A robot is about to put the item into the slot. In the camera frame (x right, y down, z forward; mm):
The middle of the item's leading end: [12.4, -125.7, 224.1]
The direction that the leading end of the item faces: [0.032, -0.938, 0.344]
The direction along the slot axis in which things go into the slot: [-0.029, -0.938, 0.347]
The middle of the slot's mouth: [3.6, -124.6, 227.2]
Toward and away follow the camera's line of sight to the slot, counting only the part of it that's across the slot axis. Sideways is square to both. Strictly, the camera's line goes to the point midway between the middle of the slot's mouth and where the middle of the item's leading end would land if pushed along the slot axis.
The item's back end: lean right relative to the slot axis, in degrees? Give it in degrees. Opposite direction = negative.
-4
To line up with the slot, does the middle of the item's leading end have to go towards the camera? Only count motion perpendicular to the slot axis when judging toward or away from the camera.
no
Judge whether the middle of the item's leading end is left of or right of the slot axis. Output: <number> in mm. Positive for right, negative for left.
9.0
